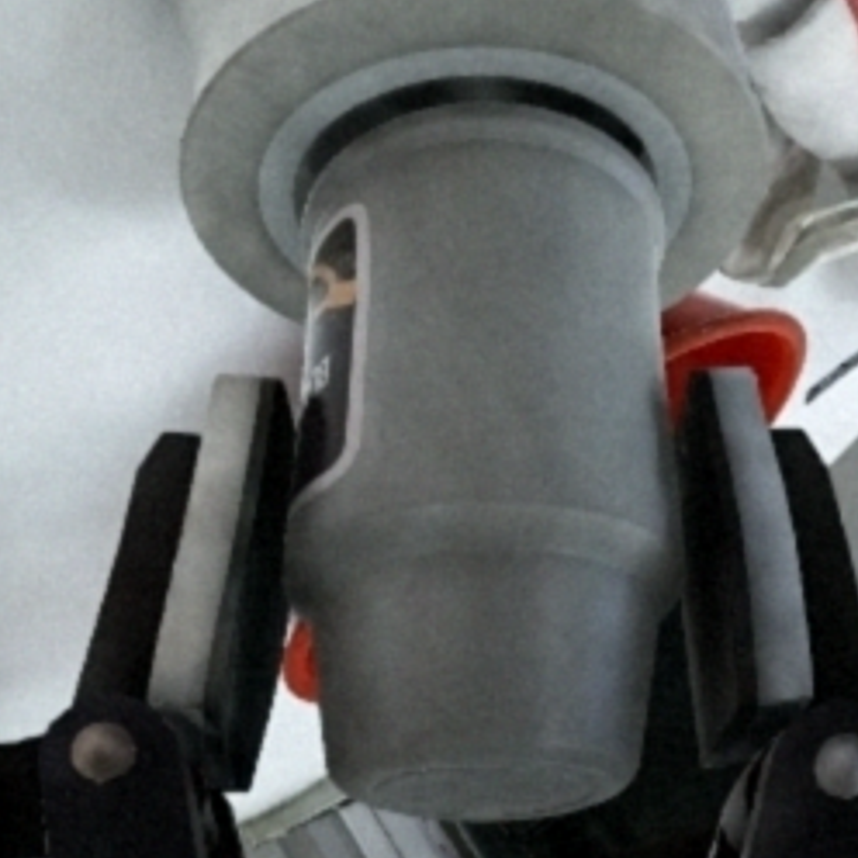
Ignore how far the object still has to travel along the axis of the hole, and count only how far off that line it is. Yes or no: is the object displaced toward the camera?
No

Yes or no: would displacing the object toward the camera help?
Yes

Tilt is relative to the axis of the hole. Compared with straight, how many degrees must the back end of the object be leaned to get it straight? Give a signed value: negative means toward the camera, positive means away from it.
+6°

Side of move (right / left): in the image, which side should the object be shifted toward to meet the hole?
Left
